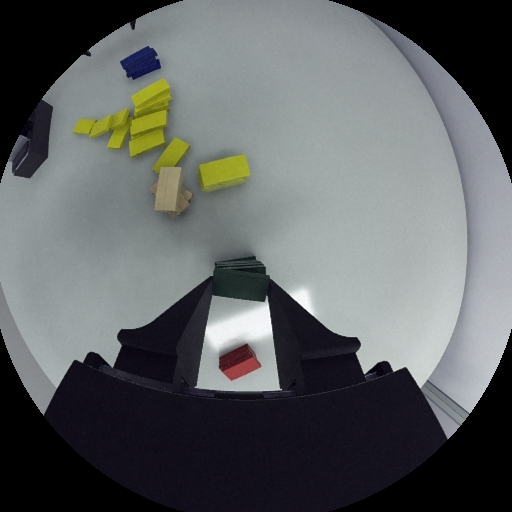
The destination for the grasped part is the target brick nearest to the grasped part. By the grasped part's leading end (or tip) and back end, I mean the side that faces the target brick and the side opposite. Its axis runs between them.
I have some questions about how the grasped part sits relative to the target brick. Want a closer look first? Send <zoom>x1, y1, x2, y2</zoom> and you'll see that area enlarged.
<zoom>180, 230, 280, 330</zoom>
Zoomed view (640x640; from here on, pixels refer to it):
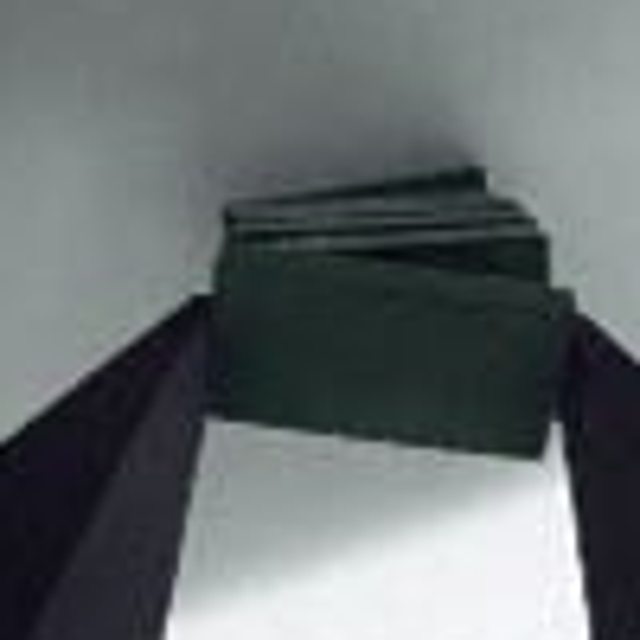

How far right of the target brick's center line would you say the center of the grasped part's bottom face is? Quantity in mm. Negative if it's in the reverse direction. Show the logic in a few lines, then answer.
Leading end at (386, 340), target brick at (385, 326)
Gap along the axis ≈ 7.1 mm
Pushed straight on, it lands at (381, 323)
Its miss has a component of 2.3 px left
Scale that way ≈ 7.83 px/mm
Offset = 2.3 / 7.83 = 0.3 mm
Final answer: -0.3

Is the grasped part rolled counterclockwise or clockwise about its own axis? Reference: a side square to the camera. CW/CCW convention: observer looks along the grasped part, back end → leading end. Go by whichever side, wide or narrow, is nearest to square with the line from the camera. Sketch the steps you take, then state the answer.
Across its leading end, its midline runs from (214, 315) to (555, 362)
Square to the camera, that would run from (214, 333) to (558, 345)
So it's rolled about 7° clockwise
Final answer: Clockwise

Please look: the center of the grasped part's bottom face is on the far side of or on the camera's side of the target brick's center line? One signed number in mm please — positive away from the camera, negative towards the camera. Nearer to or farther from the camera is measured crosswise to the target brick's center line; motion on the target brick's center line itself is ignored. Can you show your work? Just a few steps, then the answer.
Leading end at (386, 340), target brick at (385, 326)
Gap along the axis ≈ 7.1 mm
Pushed straight on, it lands at (381, 323)
Its miss has a component of 4.2 px towards the camera
Scale that way ≈ 7.47 px/mm
Offset = 4.2 / 7.47 = 0.6 mm
Final answer: -0.6

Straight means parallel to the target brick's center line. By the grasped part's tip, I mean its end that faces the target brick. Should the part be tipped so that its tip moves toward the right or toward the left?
Its tip should move toward the left.

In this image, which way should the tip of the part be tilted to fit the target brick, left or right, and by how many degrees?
Left, 9 degrees

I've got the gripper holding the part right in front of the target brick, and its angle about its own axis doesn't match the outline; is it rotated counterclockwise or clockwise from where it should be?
It's rotated 11° clockwise from where it should be.

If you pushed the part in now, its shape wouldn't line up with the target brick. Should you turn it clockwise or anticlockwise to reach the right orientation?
Turn it anticlockwise.

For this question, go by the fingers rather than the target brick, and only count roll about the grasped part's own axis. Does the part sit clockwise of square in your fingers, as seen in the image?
Yes

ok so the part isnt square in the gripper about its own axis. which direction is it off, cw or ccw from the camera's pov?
cw

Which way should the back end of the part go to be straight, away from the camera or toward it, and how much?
Toward the camera, 10 degrees.

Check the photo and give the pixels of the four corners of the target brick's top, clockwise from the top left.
(211, 254), (546, 233), (549, 392), (226, 417)

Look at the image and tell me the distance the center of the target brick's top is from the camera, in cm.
15.0 cm

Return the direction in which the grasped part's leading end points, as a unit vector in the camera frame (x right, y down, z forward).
[-0.06, -0.36, 0.93]

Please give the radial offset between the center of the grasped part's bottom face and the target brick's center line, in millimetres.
0.6 mm
